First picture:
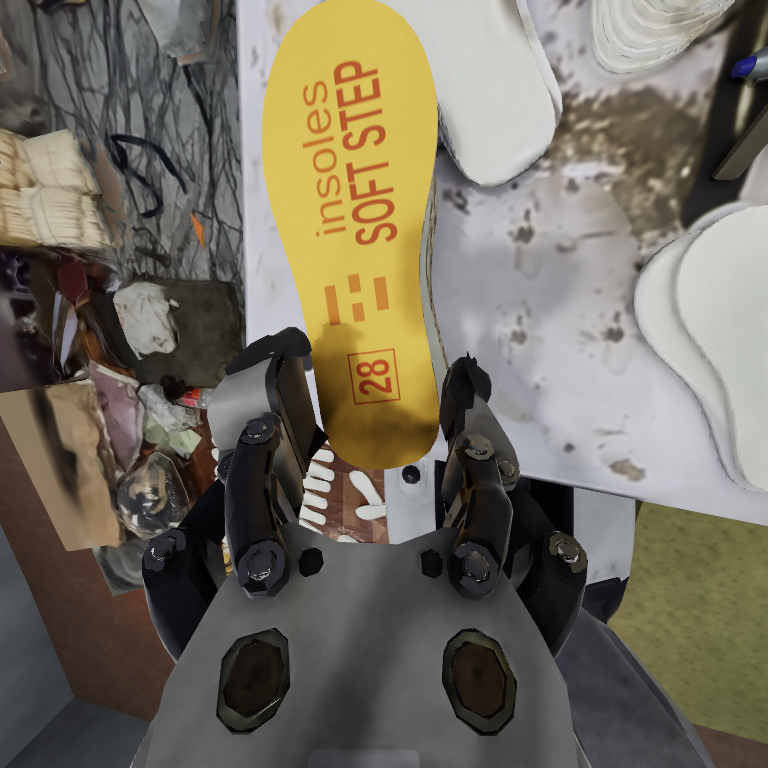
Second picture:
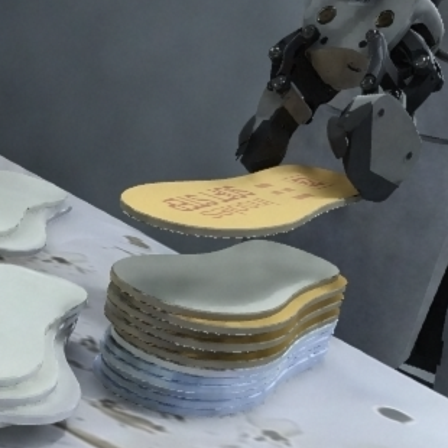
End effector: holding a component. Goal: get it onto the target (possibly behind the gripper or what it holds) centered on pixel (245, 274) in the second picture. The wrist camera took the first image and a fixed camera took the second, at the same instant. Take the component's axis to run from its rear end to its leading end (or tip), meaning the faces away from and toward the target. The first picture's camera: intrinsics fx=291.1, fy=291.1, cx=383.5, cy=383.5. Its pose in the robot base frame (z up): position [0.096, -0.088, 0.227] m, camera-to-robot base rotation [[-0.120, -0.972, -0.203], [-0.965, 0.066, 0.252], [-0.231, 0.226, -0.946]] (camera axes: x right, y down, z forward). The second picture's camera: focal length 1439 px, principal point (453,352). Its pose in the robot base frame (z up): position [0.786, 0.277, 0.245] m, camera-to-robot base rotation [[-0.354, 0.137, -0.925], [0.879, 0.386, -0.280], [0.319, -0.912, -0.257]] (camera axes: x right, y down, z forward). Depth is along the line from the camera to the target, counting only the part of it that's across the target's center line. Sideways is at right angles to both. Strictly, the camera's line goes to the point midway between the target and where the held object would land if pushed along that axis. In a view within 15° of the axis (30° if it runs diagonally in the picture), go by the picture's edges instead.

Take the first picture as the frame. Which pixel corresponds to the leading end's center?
(353,260)
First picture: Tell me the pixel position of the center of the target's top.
(374,273)
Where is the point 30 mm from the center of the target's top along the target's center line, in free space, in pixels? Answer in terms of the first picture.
(358,265)
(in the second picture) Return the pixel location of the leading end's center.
(265,203)
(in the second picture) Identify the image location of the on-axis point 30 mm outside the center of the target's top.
(262,220)
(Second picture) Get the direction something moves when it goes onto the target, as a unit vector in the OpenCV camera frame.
[-0.32, 0.91, 0.26]
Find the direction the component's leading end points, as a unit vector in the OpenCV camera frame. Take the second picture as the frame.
[-0.20, 0.93, 0.30]
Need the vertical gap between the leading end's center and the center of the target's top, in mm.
39.0 mm
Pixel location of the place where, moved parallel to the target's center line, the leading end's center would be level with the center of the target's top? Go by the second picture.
(244,273)
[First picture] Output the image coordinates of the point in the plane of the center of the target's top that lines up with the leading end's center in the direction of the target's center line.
(375,272)
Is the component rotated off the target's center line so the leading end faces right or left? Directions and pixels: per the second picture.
right
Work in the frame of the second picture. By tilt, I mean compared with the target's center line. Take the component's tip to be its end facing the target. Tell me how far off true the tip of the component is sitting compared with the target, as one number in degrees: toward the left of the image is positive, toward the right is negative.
-7°
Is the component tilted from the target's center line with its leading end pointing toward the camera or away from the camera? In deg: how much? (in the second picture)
away, 2 deg
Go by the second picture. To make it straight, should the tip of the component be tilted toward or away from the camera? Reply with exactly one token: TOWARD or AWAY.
TOWARD
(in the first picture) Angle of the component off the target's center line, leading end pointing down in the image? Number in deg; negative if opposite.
7
